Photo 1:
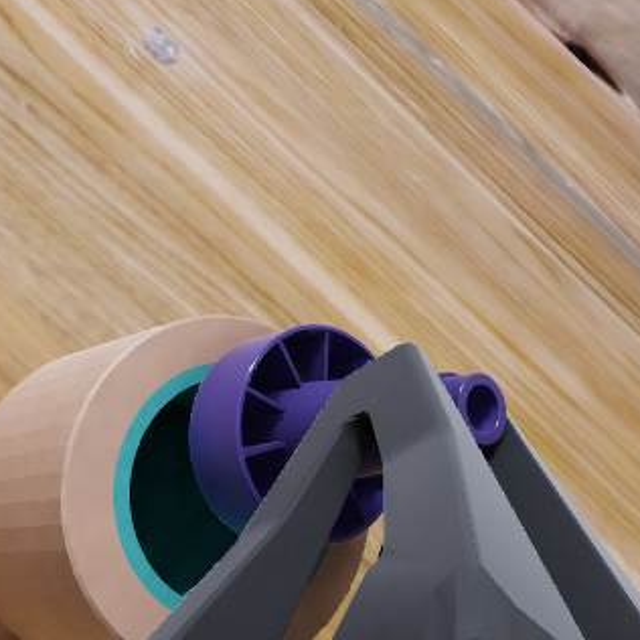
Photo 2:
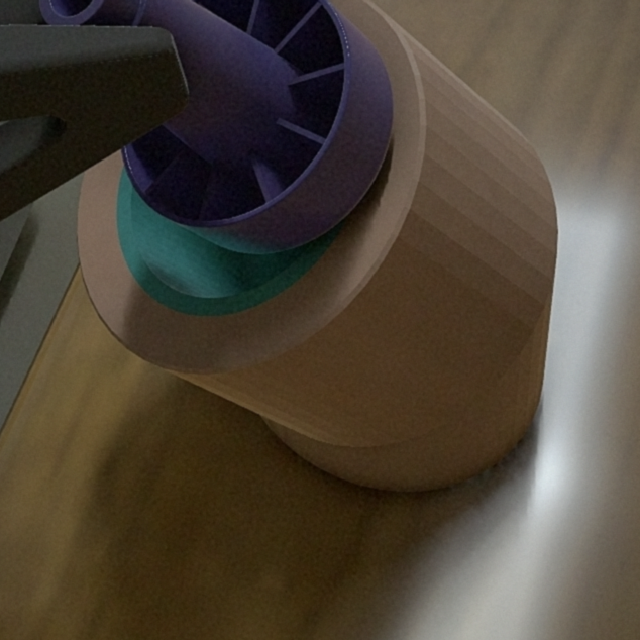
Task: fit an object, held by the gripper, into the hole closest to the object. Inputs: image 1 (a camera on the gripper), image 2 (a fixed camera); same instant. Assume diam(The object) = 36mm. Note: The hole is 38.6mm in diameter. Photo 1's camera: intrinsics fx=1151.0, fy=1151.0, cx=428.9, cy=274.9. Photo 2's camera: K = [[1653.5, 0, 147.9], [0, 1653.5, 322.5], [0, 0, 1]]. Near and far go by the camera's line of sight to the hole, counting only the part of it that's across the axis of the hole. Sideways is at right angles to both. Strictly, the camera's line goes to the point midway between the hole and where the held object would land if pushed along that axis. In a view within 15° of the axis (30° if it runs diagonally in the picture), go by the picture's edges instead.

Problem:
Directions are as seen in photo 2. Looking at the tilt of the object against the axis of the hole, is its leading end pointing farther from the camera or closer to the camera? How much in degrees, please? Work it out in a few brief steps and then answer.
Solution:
Leading end at [287, 139]
30 mm back along its center line: [168, 55]
If it were straight, that would be at [157, 48]
The difference has a component of 12.2 px closer to the camera
At about 5.41 px/mm, that's 12.2 / 5.41 = 2.3 mm
Its rear end leans asin(2.3 / 30) = 4° that way, so its leading end points farther from the camera
Answer: Farther, 4°
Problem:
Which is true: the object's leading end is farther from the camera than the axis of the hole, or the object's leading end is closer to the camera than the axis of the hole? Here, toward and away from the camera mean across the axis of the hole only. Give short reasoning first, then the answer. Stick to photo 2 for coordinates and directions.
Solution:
Photo 2: leading end at [287, 139], hole at [236, 170]
Photo 1: leading end at [267, 440], hole at [233, 491]
Let g be the gap along the axis, d the offset away from photo 2's camera, and s the offset downward in photo 2
s ≈ -7.7 mm
In photo 2 it looks -3.6 mm out along the axis: 0.68 g + 0.73 d + 0.02 s = -3.6
In photo 1 it looks 6.3 mm out along the axis: 0.53 g - 0.84 d + 0.04 s = 6.3
Solving: g = 2.0 mm, d = -6.6 mm
Answer: Closer
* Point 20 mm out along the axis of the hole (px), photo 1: [302, 484]
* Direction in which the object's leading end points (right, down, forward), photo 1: [-0.72, 0.19, 0.67]
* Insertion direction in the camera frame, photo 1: [-0.66, 0.19, 0.72]
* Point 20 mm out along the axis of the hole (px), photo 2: [152, 116]
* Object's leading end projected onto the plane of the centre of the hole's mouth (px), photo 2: [294, 144]
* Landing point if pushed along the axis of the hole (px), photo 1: [261, 441]
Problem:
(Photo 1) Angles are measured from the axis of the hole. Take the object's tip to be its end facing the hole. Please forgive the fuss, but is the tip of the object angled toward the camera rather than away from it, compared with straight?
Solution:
Yes
